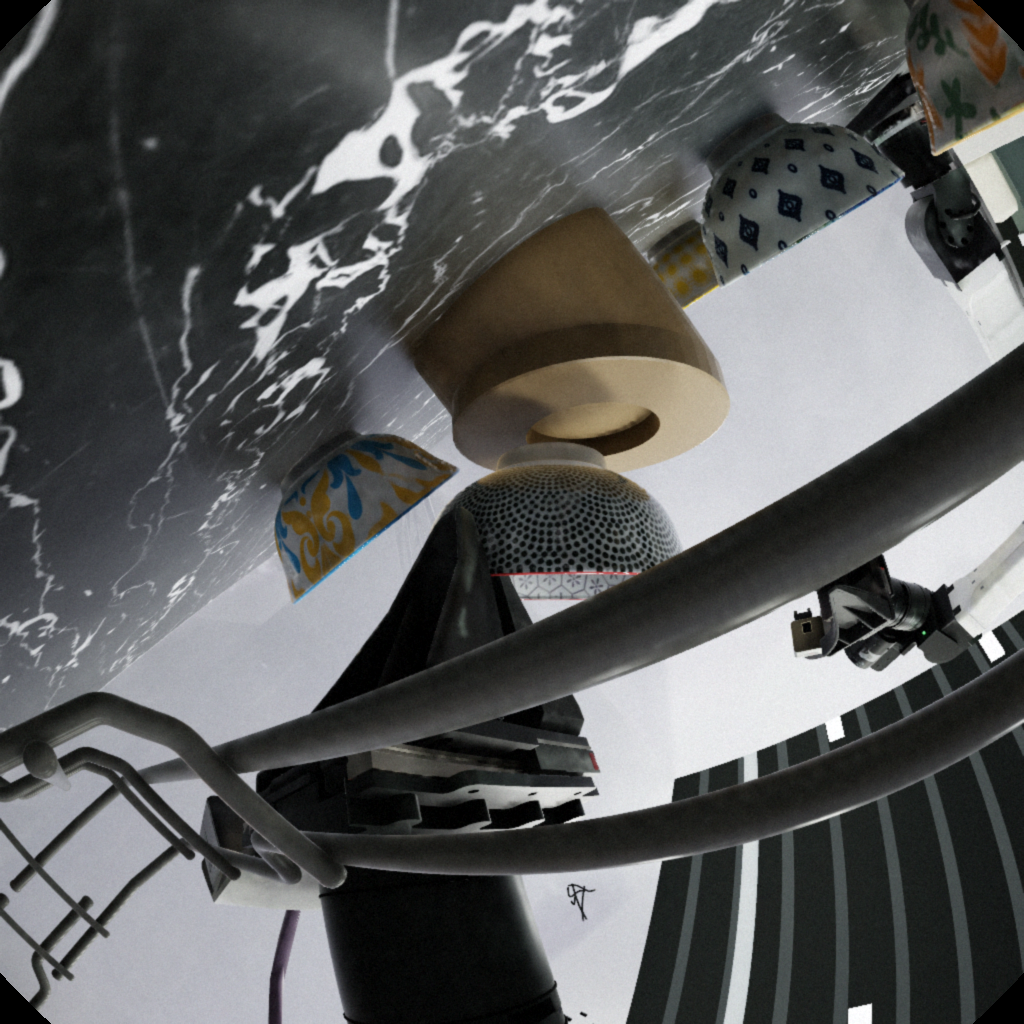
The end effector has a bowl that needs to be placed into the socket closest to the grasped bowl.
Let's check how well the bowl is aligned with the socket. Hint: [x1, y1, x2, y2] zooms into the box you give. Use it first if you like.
[270, 240, 700, 670]
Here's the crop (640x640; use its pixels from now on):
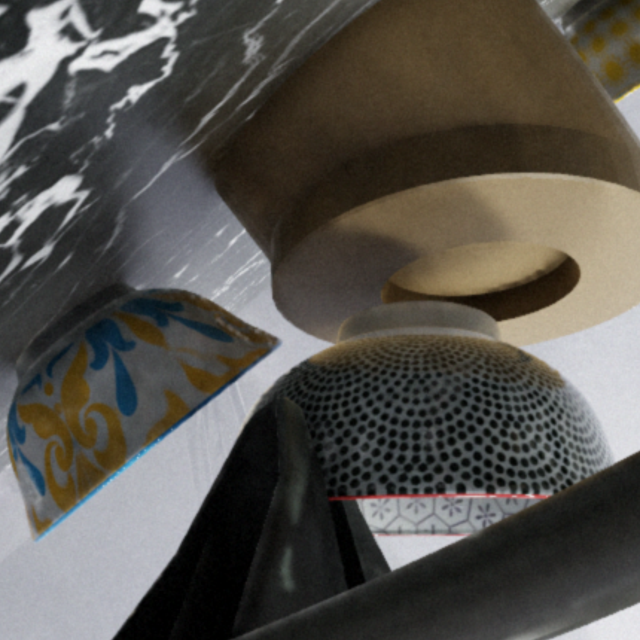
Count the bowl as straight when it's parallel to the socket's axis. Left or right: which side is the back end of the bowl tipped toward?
Left
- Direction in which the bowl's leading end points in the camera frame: [0.01, -0.97, 0.25]
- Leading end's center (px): (419, 330)
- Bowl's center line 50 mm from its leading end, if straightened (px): (434, 494)
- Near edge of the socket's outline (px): (480, 243)
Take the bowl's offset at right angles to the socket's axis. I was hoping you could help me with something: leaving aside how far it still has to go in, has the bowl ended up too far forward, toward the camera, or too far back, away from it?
forward
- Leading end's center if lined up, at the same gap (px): (487, 329)
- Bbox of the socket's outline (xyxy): [381, 241, 580, 325]
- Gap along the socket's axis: 13.9 mm
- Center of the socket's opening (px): (481, 288)
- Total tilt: 4.4 degrees
